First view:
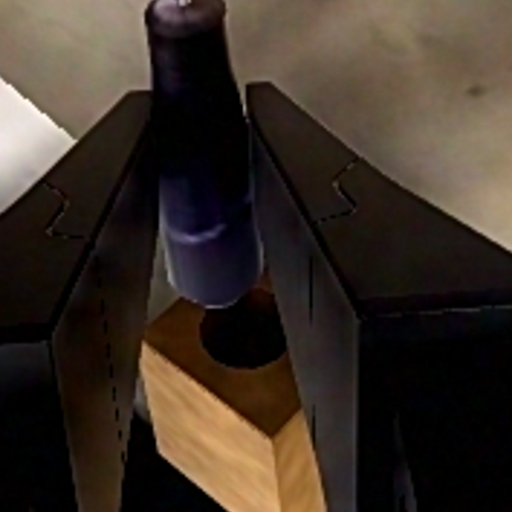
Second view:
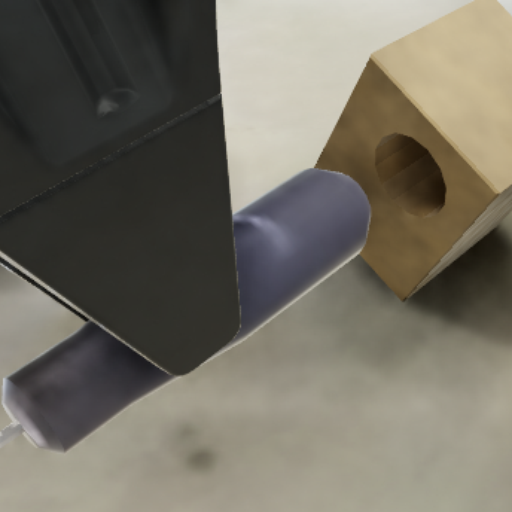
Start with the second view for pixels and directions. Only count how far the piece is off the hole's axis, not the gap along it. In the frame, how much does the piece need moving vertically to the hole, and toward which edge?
2 mm, toward the bottom edge
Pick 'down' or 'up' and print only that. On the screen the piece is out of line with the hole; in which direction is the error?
up
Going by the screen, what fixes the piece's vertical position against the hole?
Bring it lower
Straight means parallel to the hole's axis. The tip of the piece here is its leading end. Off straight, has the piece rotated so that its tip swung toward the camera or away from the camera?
Toward the camera
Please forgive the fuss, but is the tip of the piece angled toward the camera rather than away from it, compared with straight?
Yes
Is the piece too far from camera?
No
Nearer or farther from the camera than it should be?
nearer
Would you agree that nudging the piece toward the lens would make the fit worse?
Yes
